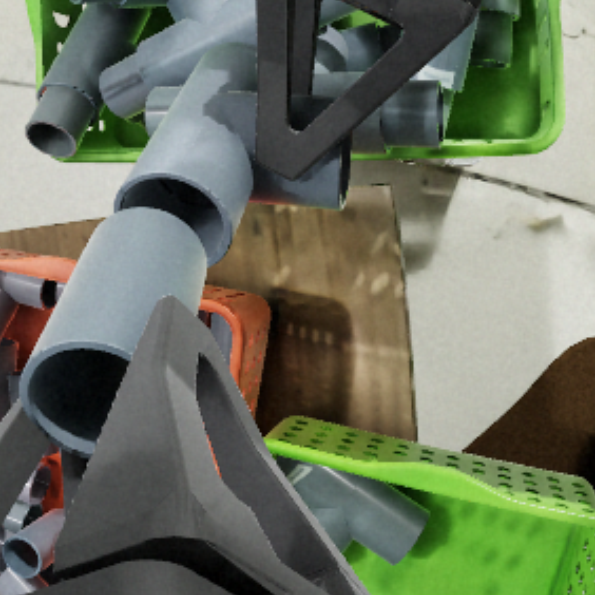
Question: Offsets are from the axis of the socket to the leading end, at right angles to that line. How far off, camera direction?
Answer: 17.7 mm too close to the camera.
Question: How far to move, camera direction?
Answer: 17.7 mm away from the camera.
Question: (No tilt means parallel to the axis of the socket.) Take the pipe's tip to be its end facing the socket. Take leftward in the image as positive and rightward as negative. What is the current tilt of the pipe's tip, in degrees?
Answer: 4°
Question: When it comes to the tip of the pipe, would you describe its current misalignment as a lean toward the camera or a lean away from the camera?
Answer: Away
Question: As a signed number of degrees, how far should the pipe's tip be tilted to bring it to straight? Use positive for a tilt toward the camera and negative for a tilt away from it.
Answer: +14°
